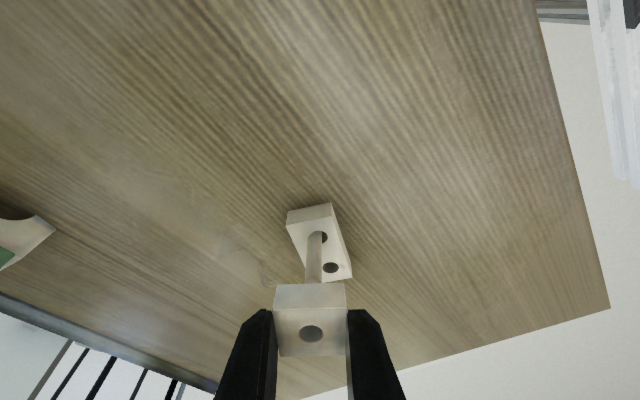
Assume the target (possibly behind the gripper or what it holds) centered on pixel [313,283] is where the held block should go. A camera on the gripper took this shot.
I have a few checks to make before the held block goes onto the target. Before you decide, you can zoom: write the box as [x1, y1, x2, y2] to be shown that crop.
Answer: [260, 250, 360, 350]
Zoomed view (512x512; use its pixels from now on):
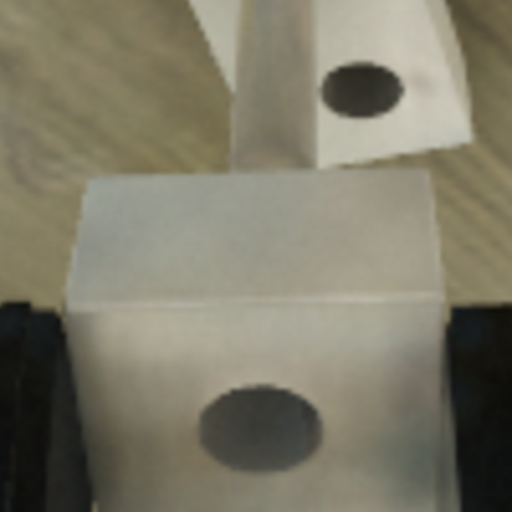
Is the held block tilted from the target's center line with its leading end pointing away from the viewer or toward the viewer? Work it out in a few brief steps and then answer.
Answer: If it were straight, the held block would be seen about 57° from end-on
It's seen about 47° from end-on
Its rear end leans 57 - 47 = 10° toward the viewer, so its leading end points away from the viewer
=> Away
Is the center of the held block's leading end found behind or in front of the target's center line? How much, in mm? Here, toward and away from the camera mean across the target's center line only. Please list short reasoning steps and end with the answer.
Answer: Leading end at [265, 289], target at [272, 170]
Gap along the axis ≈ 16.2 mm
Pushed straight on, it lands at [270, 145]
Its miss has a component of 24.4 px toward the viewer
Scale that way ≈ 6.17 px/mm
Offset = 24.4 / 6.17 = 4.0 mm
=> In front, 4.0 mm
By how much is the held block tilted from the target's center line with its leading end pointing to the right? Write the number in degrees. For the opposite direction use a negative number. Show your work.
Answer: Leading end at [265, 289]
10 mm back along its center line: [263, 380]
If it were straight, that would be at [262, 394]
The difference has a component of 0.6 px to the right
At about 11.59 px/mm, that's 0.6 / 11.59 = 0.1 mm
Its rear end leans asin(0.1 / 10) = 1° that way, so its leading end points to the left
=> -1
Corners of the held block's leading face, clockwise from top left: [86, 172], [429, 161], [428, 395], [117, 404]
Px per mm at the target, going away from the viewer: 6.1
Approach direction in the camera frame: [0.01, -0.58, 0.81]
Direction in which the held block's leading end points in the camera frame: [-0.01, -0.42, 0.91]
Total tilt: 11°
